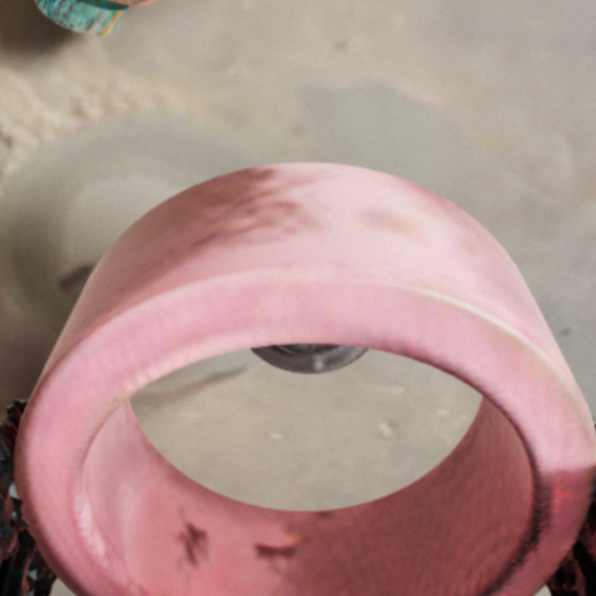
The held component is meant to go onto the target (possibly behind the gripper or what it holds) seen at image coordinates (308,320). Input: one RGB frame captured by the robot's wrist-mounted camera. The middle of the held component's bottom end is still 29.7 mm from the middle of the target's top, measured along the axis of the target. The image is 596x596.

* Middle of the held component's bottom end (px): [305, 384]
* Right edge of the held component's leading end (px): [534, 383]
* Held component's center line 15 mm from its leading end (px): [306, 453]
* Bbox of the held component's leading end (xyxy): [73, 159, 538, 539]
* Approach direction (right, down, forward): [0.05, -0.51, 0.86]
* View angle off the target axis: 37°
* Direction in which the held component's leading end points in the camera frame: [0.03, -0.44, 0.90]
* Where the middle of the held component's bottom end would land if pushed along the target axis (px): [308, 274]
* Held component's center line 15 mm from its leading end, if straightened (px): [303, 459]
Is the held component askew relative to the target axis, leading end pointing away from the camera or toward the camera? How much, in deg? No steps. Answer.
4° away
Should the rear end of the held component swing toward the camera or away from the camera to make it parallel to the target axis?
Away
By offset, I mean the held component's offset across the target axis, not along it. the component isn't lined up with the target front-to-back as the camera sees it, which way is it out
forward, toward the camera
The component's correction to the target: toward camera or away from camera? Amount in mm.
Away from camera, 10 mm.
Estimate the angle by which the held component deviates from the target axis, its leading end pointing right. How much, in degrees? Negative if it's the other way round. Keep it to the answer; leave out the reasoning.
-1
